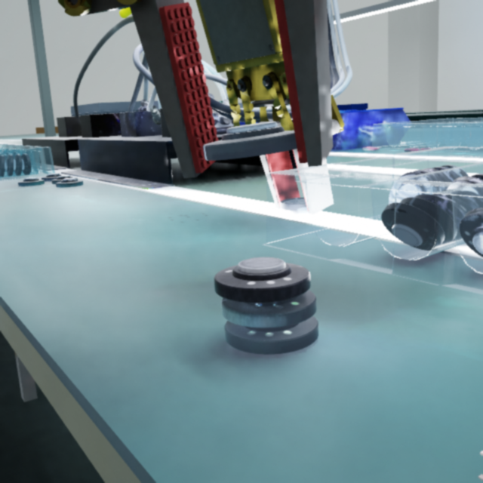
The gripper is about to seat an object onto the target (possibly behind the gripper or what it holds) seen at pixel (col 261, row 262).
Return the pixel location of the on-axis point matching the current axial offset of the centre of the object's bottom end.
(255, 152)

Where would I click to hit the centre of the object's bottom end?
(255, 152)

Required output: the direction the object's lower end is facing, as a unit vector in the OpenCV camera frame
[0.14, 0.97, 0.21]

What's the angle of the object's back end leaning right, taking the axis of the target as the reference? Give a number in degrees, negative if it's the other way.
-5

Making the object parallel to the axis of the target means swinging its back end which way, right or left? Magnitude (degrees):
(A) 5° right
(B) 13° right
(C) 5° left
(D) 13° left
A

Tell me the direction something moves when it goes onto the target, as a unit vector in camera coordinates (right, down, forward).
[0.06, 0.97, 0.22]

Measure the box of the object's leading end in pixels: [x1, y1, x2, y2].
[205, 144, 306, 160]

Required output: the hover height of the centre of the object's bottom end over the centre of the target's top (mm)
40.9

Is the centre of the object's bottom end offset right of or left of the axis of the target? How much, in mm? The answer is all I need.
0.1 mm left

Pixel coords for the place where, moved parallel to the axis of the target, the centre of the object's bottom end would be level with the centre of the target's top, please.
(260, 264)

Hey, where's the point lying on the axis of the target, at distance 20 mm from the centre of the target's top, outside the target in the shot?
(258, 209)

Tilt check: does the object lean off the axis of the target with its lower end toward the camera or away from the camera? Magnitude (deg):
0°
